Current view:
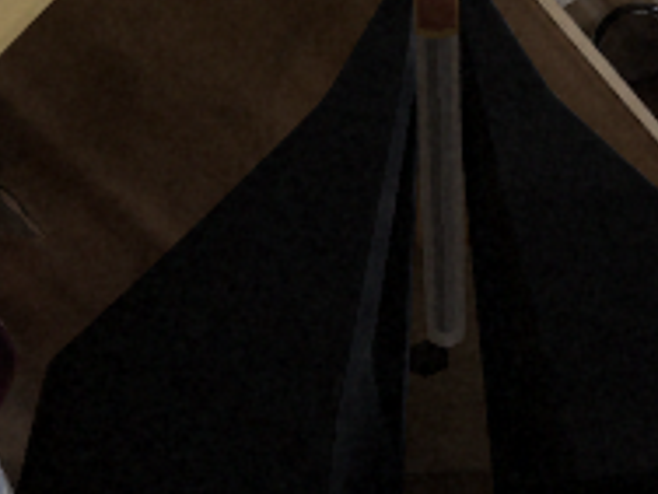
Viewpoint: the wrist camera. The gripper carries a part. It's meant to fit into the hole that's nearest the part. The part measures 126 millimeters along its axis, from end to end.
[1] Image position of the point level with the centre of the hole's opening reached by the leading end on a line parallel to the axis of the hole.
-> x=448, y=374

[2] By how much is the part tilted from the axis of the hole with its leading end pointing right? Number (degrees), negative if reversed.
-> -1

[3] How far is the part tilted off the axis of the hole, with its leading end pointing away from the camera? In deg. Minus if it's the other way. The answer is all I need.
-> 0

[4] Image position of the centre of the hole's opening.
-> x=426, y=358

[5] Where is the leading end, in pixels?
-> x=446, y=335

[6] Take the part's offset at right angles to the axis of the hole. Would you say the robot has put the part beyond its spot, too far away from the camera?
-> No

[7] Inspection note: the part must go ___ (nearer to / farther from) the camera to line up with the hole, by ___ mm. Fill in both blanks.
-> Farther from, 4.8 mm

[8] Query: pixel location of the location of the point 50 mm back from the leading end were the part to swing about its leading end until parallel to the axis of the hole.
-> x=434, y=132

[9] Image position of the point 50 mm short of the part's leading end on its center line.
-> x=440, y=131
